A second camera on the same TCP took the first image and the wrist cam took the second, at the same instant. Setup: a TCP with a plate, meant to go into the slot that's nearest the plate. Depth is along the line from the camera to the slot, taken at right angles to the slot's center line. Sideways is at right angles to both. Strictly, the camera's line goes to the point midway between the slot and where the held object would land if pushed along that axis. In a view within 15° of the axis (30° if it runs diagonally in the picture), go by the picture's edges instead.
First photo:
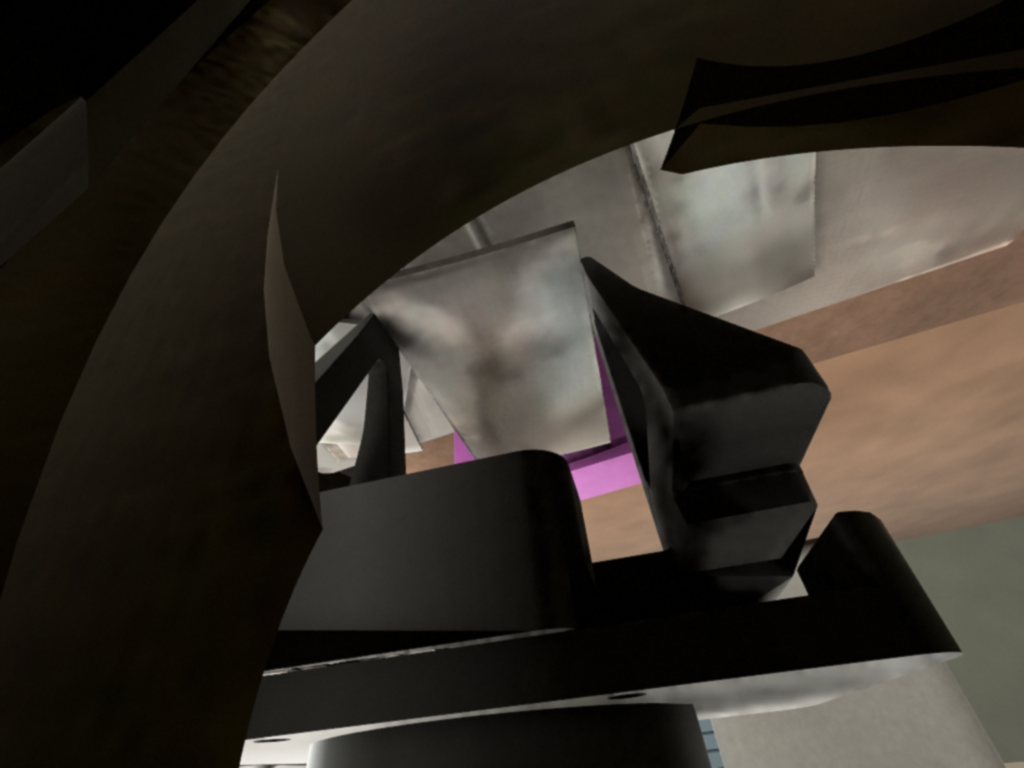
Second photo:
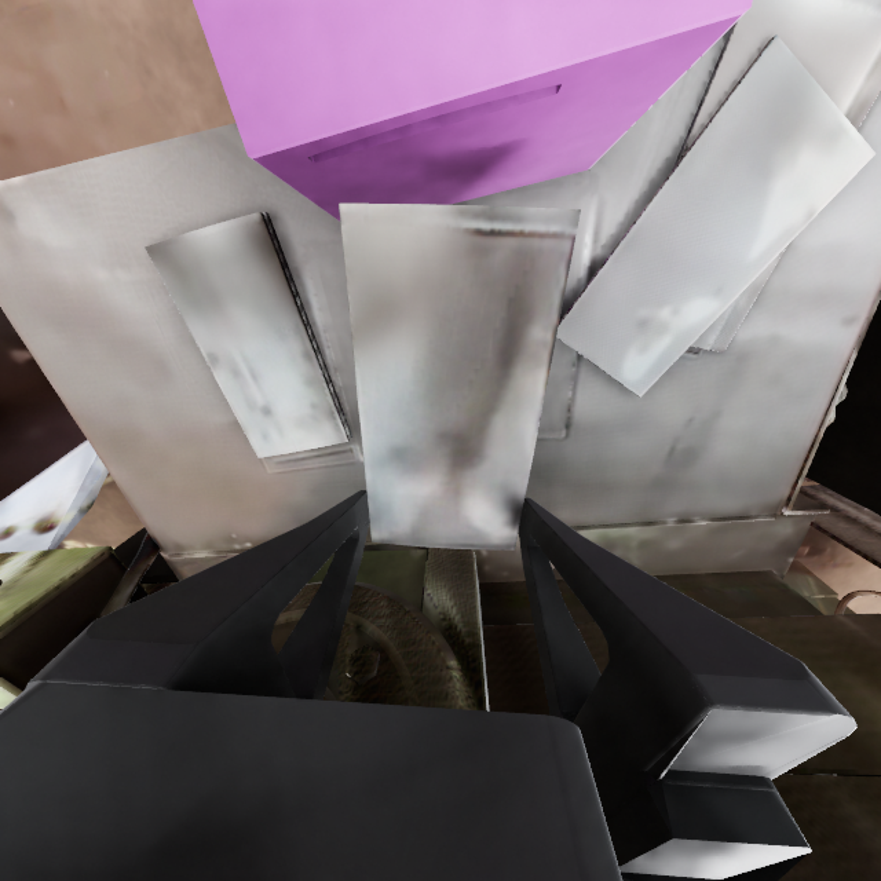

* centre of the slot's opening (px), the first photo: x=566, y=459
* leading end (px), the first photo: x=544, y=454
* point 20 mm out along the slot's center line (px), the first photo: x=550, y=442
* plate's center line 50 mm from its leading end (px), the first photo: x=518, y=393
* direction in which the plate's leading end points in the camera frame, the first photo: [0.25, 0.58, 0.78]
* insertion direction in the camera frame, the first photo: [0.45, 0.50, 0.74]
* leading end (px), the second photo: x=458, y=207
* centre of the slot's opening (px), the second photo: x=428, y=124
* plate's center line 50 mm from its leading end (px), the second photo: x=449, y=398
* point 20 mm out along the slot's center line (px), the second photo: x=443, y=224
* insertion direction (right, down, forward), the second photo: [-0.19, -0.89, -0.41]
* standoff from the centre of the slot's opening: 18.0 mm
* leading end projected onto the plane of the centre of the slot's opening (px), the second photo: x=445, y=109
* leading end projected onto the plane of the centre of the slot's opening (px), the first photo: x=559, y=469
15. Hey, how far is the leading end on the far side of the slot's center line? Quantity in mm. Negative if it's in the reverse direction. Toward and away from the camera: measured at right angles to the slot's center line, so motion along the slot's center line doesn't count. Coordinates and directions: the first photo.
-1.1
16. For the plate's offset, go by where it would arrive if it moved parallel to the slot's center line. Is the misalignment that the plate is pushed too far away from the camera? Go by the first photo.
No
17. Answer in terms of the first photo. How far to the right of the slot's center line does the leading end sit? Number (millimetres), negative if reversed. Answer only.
-5.7
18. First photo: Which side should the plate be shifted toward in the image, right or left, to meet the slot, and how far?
Right, 5.7 mm
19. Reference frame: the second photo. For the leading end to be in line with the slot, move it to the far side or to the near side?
far side
